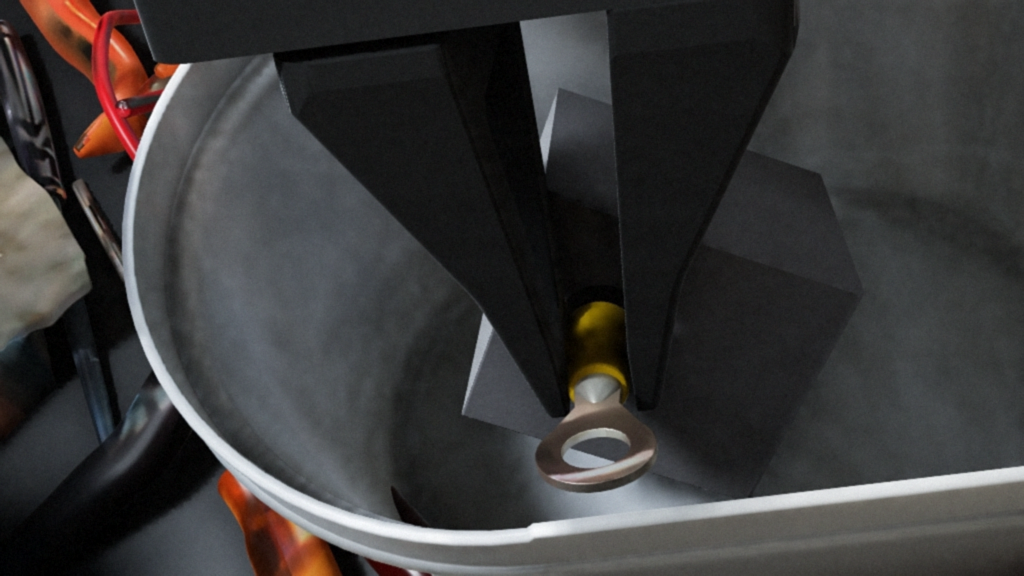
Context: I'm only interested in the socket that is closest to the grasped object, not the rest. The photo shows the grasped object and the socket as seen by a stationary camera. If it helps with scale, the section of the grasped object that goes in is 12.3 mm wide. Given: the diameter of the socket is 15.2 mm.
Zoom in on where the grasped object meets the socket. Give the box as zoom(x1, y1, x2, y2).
zoom(450, 190, 790, 530)
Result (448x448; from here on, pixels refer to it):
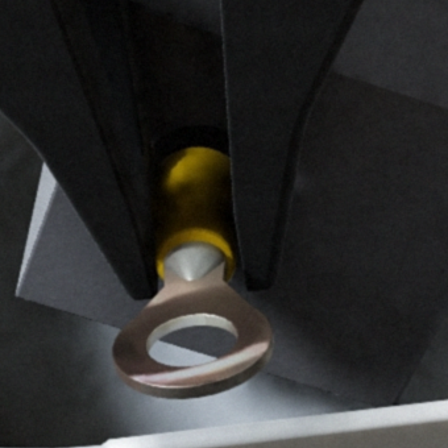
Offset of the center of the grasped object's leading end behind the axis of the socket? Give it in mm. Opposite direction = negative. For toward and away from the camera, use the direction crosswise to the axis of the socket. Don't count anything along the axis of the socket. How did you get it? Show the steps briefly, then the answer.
Leading end at (198, 188), socket at (200, 174)
Gap along the axis ≈ 7.8 mm
Pushed straight in, it lands at (199, 157)
Its miss has a component of 16.4 px toward the viewer
Scale that way ≈ 6.42 px/mm
Offset = 16.4 / 6.42 = 2.6 mm
Answer: -2.6
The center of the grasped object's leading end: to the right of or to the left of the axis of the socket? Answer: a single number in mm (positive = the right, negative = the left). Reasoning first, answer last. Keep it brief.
Leading end at (198, 188), socket at (200, 174)
Gap along the axis ≈ 7.8 mm
Pushed straight in, it lands at (199, 157)
Its miss has a component of 1.5 px to the left
Scale that way ≈ 7.52 px/mm
Offset = 1.5 / 7.52 = 0.2 mm
Answer: -0.2
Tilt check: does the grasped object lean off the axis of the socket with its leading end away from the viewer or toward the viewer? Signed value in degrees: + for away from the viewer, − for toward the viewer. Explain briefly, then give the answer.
Leading end at (198, 188)
30 mm back along its center line: (193, 314)
If it were straight, that would be at (193, 332)
The difference has a component of 17.9 px toward the viewer
At about 7.27 px/mm, that's 17.9 / 7.27 = 2.5 mm
Its back end leans asin(2.5 / 30) = 5° that way, so its leading end points away from the viewer
Answer: 5
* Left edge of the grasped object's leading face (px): (150, 187)
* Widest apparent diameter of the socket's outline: 114 px
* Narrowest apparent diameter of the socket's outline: 96 px
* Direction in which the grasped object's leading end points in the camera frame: [0.09, -0.42, 0.90]
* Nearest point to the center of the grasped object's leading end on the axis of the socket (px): (199, 205)
